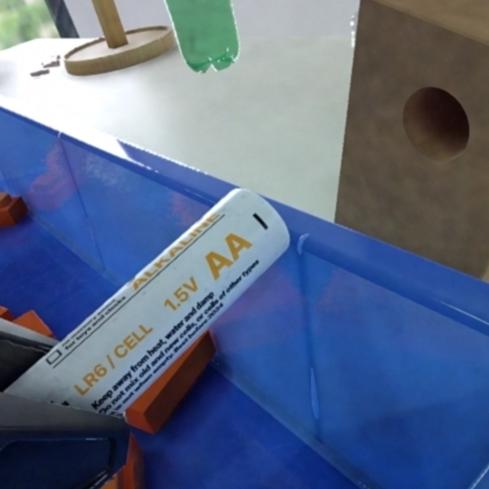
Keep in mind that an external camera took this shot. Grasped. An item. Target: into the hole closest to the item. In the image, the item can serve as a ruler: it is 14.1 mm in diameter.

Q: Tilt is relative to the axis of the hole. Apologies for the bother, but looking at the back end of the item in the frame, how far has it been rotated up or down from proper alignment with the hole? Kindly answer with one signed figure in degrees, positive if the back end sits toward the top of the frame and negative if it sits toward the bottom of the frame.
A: -11°
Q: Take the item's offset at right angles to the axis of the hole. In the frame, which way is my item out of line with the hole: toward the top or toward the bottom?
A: top
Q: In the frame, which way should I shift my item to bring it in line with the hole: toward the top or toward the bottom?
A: bottom
